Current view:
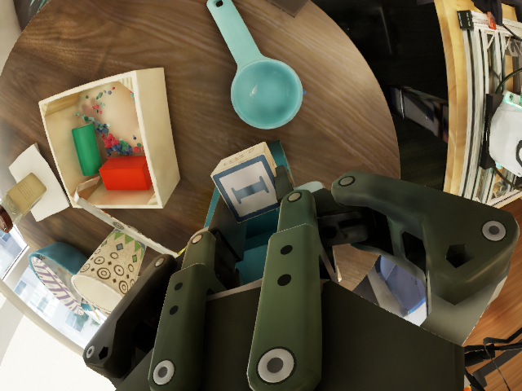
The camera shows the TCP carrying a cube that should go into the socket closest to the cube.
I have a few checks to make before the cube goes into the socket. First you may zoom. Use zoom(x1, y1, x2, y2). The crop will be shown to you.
zoom(170, 110, 330, 270)
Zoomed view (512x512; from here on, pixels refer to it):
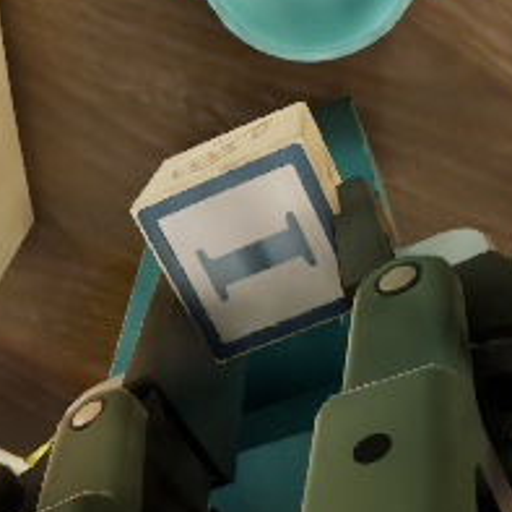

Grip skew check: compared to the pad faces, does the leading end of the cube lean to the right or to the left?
Left

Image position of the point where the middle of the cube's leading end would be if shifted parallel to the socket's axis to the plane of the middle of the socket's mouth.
[323, 353]

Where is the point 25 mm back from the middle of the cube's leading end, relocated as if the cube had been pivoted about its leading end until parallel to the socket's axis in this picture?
[241, 177]

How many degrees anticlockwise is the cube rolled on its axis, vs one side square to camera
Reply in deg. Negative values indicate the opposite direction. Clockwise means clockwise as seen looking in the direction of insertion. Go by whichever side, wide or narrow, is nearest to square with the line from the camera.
-11.0

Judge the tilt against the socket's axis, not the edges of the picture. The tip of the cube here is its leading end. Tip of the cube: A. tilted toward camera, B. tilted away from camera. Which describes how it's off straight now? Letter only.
A

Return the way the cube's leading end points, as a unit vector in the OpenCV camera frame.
[0.39, 0.85, 0.35]

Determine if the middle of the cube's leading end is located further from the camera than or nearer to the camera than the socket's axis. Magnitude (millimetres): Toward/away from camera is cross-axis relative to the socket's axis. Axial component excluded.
Further, 1.0 mm

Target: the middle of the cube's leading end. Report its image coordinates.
[298, 298]

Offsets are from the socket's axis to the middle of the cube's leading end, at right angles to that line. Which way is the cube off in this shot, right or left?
It's off to the right.

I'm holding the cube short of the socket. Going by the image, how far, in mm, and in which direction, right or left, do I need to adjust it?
11.2 mm, left

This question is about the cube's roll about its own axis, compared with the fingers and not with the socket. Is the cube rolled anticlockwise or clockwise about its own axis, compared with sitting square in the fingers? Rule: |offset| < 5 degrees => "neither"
neither

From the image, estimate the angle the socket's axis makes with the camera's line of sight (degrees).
53.2 degrees
